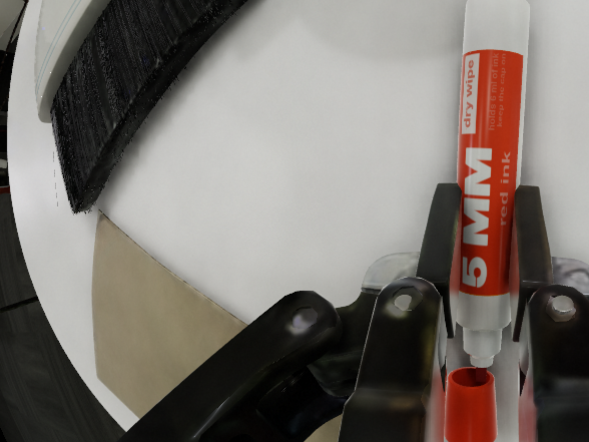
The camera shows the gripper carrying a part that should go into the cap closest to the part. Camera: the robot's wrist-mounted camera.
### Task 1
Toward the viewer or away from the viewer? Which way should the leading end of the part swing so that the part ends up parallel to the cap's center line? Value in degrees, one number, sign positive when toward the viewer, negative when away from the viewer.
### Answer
+2
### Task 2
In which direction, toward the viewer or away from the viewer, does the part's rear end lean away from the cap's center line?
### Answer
Toward
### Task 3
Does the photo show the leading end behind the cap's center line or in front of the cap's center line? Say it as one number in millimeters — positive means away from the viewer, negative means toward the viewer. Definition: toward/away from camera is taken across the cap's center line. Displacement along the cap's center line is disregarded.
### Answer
-2.1
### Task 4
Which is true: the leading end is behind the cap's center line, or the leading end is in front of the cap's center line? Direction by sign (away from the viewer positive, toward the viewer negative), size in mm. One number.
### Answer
-2.1
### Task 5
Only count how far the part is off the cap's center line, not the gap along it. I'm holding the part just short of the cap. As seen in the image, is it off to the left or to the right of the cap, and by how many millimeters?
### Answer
To the right, 3.2 mm
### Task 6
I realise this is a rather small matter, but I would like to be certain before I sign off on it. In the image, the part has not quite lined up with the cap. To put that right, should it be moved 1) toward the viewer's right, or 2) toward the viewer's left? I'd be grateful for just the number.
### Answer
2
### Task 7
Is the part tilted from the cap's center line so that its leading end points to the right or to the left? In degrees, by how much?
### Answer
0 degrees
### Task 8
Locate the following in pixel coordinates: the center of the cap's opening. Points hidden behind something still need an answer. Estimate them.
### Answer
[470, 377]
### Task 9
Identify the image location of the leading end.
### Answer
[481, 379]
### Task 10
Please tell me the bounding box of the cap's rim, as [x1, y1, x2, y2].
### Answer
[451, 368, 489, 386]
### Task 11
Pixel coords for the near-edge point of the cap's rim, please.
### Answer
[470, 386]
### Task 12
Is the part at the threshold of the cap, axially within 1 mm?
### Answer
Yes
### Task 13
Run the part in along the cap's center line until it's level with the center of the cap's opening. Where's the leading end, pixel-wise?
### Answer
[481, 380]
